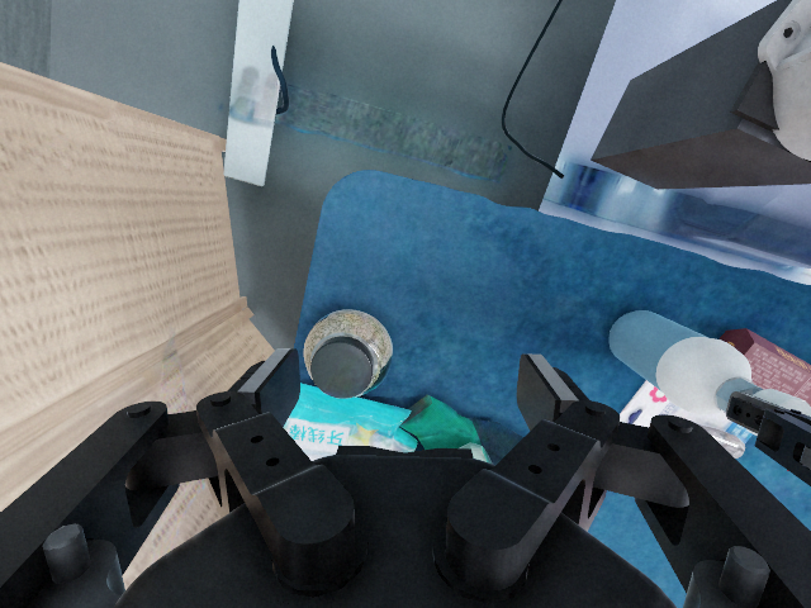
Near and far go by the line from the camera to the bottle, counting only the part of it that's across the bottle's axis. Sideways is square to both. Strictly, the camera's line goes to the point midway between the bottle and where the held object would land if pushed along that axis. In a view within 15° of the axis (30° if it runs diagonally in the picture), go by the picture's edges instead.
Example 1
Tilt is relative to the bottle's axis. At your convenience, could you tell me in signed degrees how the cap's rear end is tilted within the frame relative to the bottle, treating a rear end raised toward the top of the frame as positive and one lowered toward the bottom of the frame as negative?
+7.7°
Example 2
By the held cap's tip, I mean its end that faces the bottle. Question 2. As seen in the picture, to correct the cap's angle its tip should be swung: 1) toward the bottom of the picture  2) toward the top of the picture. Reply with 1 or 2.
2
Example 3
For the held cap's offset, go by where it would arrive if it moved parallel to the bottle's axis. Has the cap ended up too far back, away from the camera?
Yes
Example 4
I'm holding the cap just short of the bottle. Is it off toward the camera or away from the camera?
It's off away from the camera.
